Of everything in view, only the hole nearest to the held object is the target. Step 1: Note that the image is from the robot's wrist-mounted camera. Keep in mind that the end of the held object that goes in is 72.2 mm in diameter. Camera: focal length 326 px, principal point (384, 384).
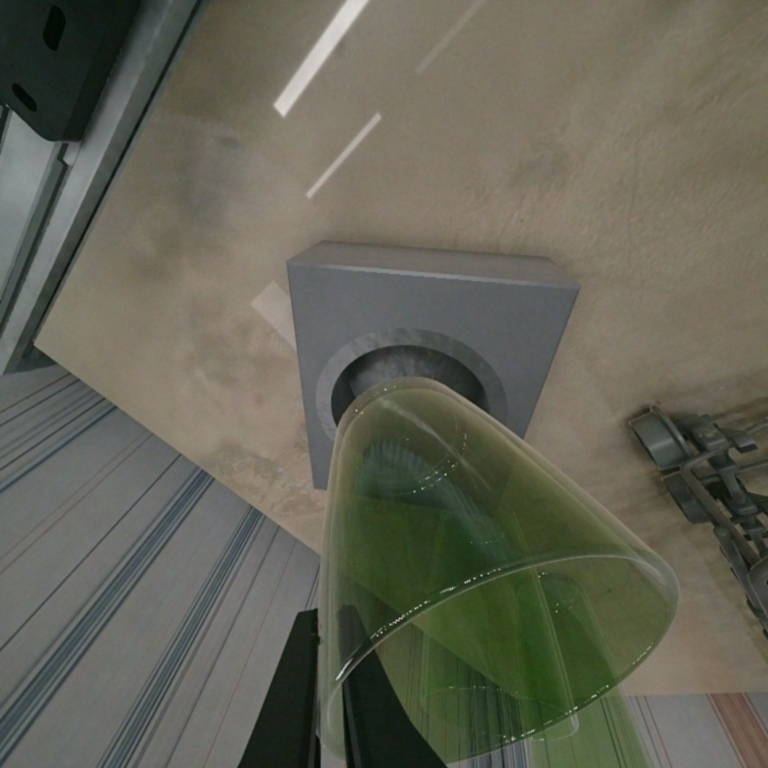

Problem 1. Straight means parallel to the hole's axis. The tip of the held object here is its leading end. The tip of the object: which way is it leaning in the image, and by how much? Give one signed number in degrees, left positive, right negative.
20°
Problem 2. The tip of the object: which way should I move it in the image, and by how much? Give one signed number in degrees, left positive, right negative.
-20°
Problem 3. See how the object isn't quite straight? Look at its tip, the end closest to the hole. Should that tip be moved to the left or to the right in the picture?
Right
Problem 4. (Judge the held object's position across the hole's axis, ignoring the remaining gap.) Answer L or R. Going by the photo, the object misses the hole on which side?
L
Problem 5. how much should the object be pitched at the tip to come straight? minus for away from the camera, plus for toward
+9°
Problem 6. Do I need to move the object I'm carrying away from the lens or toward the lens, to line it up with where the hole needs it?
I need to move it toward the lens.
